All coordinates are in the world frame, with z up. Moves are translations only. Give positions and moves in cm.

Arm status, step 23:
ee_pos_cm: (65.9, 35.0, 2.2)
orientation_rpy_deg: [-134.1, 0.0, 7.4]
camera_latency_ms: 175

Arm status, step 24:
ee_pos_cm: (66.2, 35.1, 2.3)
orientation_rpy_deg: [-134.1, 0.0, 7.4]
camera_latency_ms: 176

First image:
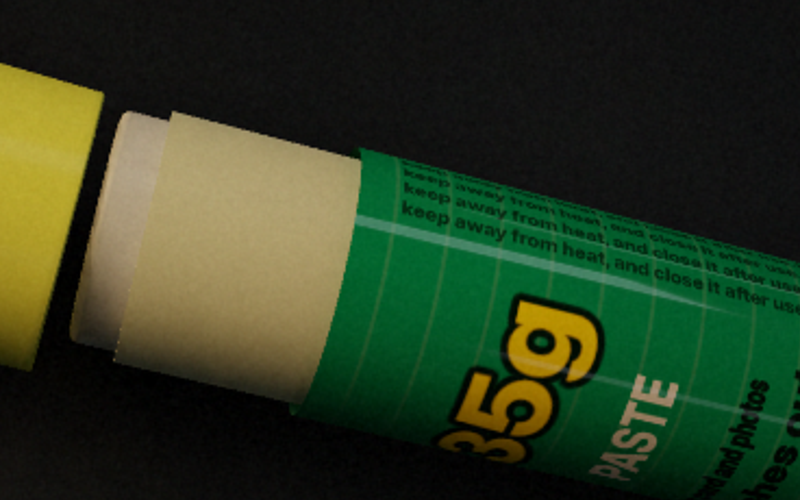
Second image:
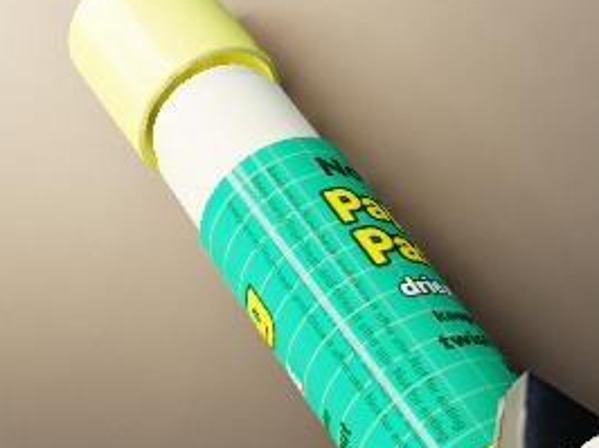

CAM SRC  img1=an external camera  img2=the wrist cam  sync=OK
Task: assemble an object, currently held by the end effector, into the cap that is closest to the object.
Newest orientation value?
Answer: [-134.1, 0.0, 7.4]

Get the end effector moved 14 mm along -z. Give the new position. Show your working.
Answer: Now at (66.2, 35.1, 2.3)
Move by (0.0, 0.0, -1.4)
x: 66.2 + 0.0 = 66.2
y: 35.1 + 0.0 = 35.1
z: 2.3 - 1.4 = 0.9
Answer: (66.2, 35.1, 0.9)

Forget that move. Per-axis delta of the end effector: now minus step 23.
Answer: (0.3, 0.1, 0.1)
